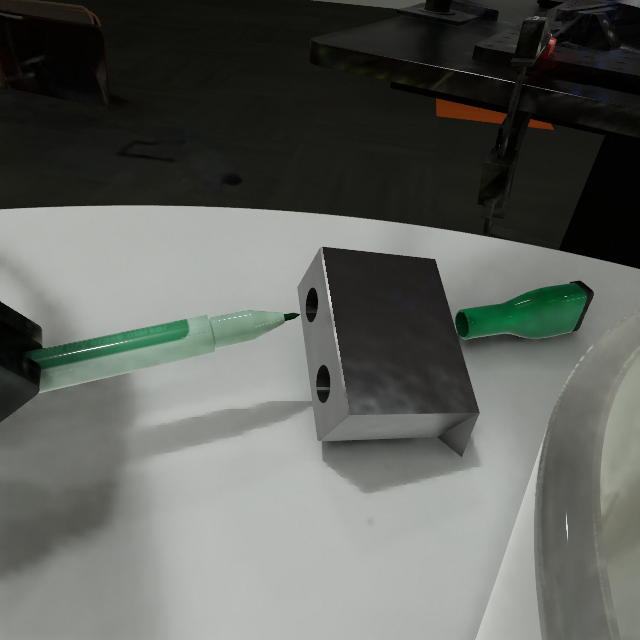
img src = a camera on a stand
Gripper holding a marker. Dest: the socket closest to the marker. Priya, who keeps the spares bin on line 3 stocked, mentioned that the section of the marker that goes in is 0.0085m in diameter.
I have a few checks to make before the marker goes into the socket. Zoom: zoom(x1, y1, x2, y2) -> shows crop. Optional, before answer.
zoom(180, 220, 370, 410)
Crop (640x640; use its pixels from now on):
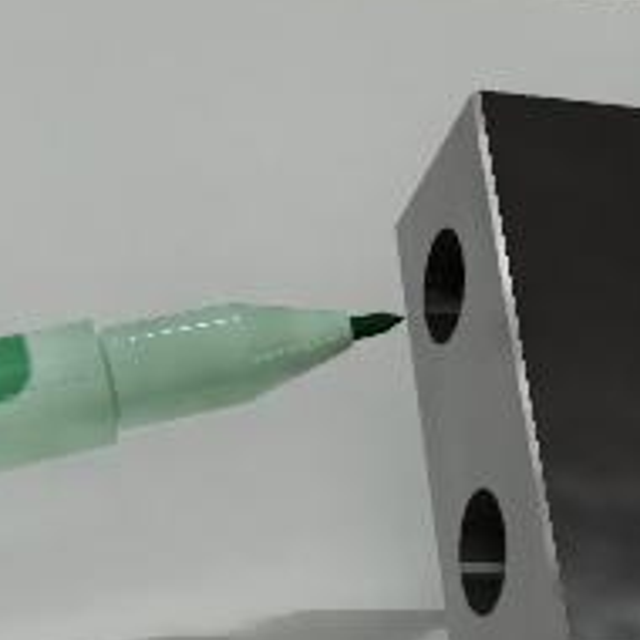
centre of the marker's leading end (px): x=406, y=317
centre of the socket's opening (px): x=443, y=286
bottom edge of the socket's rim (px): x=439, y=345
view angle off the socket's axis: 69.9°
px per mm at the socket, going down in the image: 11.8
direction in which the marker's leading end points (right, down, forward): [0.93, -0.21, 0.29]
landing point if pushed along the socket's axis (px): x=457, y=320

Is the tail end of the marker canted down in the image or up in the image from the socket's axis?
down

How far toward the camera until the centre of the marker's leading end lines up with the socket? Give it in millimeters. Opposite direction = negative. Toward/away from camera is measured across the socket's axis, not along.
-3.8

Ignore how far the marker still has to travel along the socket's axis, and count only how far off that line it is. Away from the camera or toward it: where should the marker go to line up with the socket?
Away from it
